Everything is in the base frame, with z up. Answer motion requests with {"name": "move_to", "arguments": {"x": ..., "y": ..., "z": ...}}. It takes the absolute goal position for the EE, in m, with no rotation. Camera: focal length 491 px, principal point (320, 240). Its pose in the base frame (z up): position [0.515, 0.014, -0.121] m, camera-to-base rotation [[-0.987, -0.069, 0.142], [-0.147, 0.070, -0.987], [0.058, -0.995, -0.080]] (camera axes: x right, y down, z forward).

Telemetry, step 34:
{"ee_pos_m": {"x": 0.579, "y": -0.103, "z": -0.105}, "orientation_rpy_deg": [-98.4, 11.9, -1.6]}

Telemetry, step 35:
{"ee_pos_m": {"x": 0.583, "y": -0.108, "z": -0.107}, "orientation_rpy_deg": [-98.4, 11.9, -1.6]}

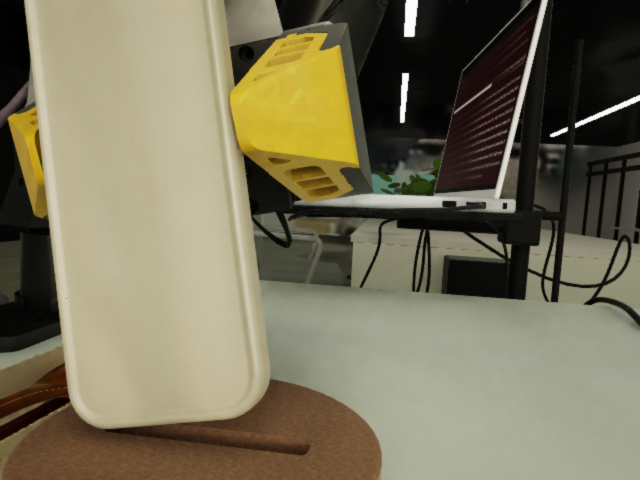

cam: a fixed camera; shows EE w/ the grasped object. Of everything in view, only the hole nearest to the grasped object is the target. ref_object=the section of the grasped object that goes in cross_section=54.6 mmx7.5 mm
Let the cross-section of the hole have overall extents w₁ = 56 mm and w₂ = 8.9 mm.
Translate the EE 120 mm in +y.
{"name": "move_to", "arguments": {"x": 0.583, "y": 0.012, "z": -0.107}}
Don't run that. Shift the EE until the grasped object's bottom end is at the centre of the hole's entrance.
{"name": "move_to", "arguments": {"x": 0.575, "y": -0.113, "z": -0.112}}
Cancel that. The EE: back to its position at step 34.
{"name": "move_to", "arguments": {"x": 0.579, "y": -0.103, "z": -0.105}}
